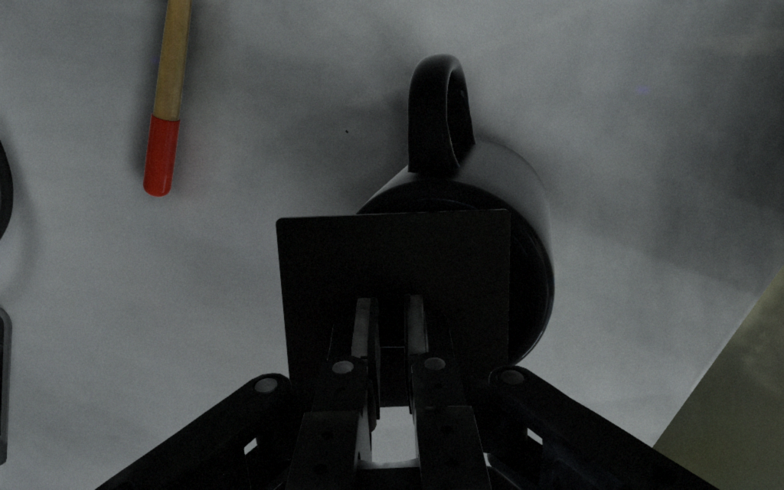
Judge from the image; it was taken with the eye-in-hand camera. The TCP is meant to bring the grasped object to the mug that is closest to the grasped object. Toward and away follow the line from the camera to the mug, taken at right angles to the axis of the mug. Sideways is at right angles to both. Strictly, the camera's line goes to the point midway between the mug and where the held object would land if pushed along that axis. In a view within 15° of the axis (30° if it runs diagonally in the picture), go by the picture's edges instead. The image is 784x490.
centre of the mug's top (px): (437, 291)
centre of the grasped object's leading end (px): (396, 321)
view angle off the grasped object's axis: 22 degrees
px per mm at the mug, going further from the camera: 2.4
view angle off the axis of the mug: 27 degrees
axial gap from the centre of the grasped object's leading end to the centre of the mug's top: 1.61 cm
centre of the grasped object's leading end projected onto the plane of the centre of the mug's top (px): (407, 301)
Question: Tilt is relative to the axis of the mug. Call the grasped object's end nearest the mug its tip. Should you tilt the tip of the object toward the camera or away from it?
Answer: toward
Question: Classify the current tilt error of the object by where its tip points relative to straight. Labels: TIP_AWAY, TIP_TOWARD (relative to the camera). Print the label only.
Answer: TIP_AWAY
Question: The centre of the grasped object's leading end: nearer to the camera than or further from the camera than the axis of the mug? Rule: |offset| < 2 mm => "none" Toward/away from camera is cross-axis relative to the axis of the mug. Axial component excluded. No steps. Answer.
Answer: further
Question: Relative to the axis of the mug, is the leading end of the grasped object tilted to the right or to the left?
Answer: left
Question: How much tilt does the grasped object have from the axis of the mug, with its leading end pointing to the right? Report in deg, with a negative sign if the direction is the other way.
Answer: -12
